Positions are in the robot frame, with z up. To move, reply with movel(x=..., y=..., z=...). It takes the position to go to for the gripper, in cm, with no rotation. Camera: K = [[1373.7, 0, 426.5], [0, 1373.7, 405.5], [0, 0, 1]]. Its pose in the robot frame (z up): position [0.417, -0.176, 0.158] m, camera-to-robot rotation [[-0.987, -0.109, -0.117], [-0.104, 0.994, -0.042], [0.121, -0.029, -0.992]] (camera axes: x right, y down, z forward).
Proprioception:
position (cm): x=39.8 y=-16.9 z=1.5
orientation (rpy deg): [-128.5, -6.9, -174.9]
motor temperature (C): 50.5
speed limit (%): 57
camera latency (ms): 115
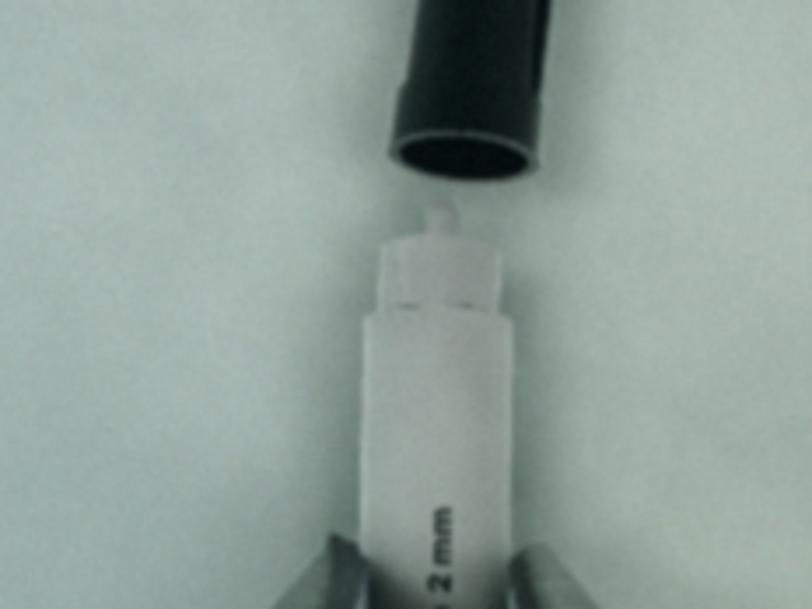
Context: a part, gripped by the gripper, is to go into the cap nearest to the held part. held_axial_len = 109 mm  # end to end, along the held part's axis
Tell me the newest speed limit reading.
57%

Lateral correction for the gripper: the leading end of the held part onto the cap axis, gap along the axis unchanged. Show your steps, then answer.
Now at x=39.8 y=-16.9 z=1.5
Move by x=-0.2 y=0.0 z=0.0
x: 39.8 - 0.2 = 39.6
y: -16.9 + 0.0 = -16.9
z: 1.5 + 0.0 = 1.5
So: movel(x=39.6, y=-16.9, z=1.5)
